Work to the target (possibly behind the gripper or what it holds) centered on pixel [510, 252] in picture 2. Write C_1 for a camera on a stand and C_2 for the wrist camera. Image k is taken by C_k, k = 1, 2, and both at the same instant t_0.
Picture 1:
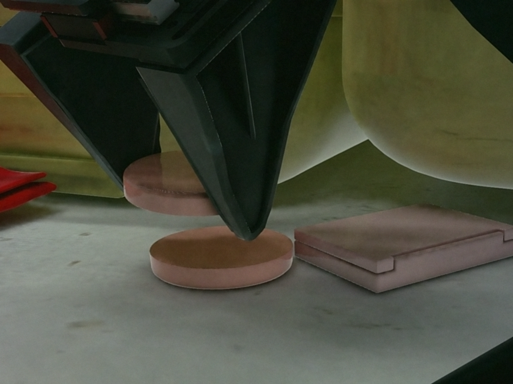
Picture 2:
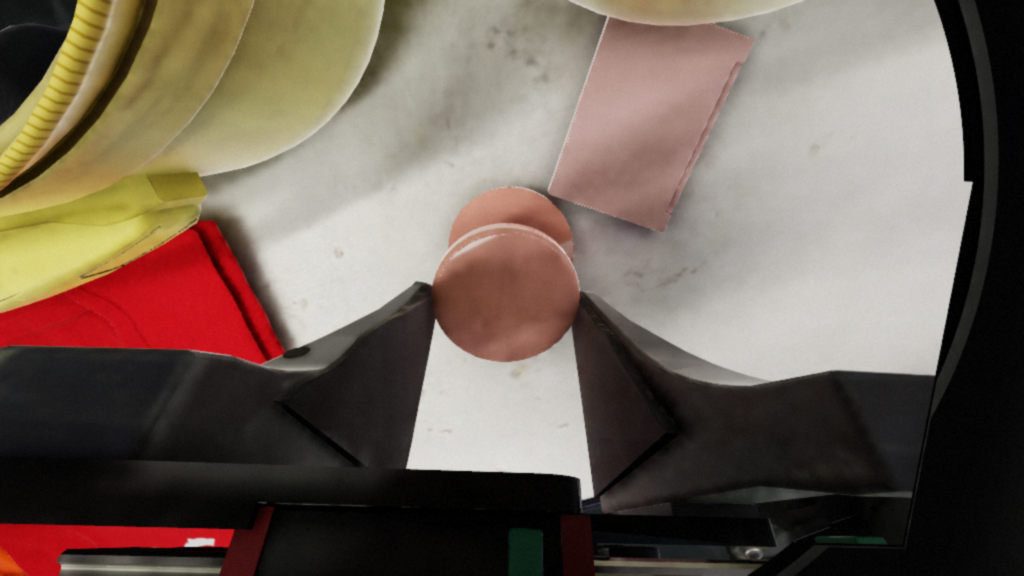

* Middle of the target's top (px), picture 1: (221, 245)
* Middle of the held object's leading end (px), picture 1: (200, 189)
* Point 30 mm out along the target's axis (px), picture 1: (218, 170)
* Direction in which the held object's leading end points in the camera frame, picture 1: [-0.01, 0.94, 0.33]
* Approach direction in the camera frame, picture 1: [0.03, 0.97, 0.22]
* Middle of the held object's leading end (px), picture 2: (505, 292)
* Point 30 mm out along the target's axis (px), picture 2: (504, 273)
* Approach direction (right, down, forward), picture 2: [0.07, -0.35, 0.93]
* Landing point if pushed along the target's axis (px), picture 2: (510, 273)
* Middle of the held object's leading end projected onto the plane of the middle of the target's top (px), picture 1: (203, 251)
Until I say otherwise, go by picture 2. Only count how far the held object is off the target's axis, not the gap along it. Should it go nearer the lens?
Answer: Yes
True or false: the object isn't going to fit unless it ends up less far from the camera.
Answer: True
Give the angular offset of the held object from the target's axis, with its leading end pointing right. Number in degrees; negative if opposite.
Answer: -7
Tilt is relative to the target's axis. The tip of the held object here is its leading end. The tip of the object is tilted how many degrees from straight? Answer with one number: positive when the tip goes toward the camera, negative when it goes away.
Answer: +2°
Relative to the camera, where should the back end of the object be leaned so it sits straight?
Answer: Toward the camera
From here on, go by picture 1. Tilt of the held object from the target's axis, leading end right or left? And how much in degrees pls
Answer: Left, 2°
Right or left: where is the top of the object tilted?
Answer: right
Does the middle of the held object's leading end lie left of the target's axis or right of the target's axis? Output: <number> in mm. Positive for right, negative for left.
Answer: -7.2
